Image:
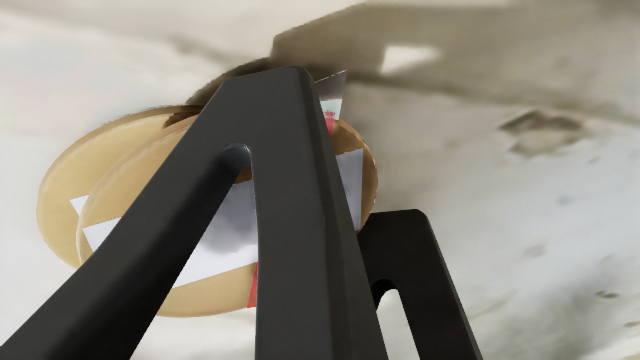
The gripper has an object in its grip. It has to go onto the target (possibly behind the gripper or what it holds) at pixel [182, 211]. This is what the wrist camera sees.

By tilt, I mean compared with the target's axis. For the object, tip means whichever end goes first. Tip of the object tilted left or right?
Left

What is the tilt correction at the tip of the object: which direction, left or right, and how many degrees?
Right, 6°

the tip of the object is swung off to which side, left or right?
left

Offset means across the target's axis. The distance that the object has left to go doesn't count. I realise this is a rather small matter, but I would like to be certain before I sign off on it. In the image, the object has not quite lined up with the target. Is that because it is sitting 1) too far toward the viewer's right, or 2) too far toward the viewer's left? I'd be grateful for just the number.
1

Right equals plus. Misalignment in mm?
9 mm

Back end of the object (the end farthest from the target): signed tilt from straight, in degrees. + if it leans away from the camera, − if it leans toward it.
-2°

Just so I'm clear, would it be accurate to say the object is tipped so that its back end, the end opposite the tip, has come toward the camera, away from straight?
Yes

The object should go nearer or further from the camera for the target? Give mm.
Further, 11 mm.
